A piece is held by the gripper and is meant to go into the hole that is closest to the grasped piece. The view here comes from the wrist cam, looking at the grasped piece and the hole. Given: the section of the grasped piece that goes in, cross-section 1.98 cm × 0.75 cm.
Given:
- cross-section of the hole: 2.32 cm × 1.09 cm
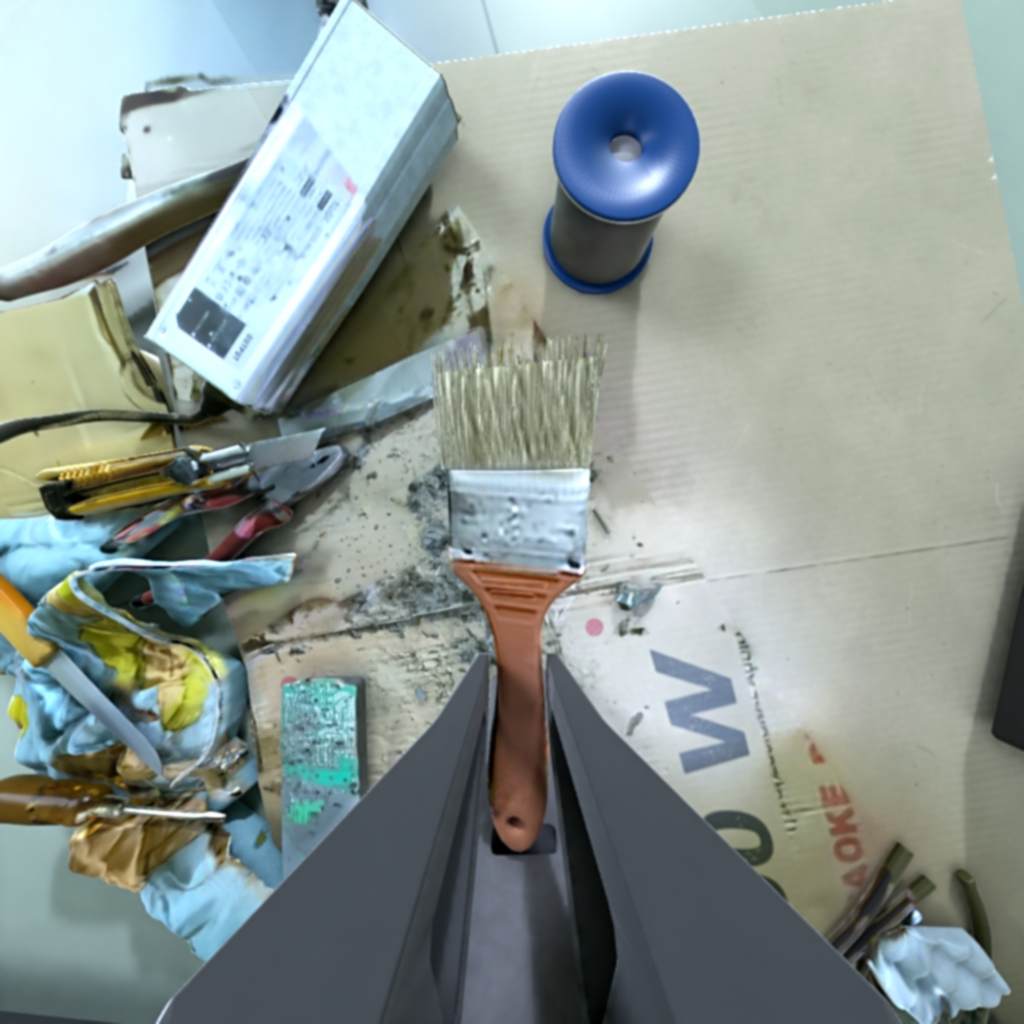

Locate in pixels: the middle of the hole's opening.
[524, 838]

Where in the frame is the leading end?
[518, 841]

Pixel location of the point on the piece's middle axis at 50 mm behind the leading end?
[516, 710]

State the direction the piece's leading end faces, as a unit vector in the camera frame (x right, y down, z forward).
[0.01, 0.98, 0.17]

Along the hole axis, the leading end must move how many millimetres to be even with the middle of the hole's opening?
4.5 mm

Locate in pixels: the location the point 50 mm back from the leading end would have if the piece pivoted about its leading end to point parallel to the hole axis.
[515, 693]

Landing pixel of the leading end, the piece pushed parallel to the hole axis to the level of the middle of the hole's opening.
[518, 854]

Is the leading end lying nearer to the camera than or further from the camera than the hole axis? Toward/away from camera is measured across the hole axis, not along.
Nearer

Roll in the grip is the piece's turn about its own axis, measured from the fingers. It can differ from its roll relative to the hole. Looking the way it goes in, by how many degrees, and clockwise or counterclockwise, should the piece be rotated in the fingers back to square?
It should be rotated 12° counterclockwise back to square.

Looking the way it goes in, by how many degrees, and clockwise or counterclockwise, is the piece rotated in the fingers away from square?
It's rotated 12° clockwise away from square.

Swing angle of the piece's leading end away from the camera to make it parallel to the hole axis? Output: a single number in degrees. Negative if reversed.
-10

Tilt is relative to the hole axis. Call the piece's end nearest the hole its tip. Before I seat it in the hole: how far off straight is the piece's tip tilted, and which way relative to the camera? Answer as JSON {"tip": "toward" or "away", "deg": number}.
{"tip": "away", "deg": 10}

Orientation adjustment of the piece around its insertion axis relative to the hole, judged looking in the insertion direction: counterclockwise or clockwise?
counterclockwise
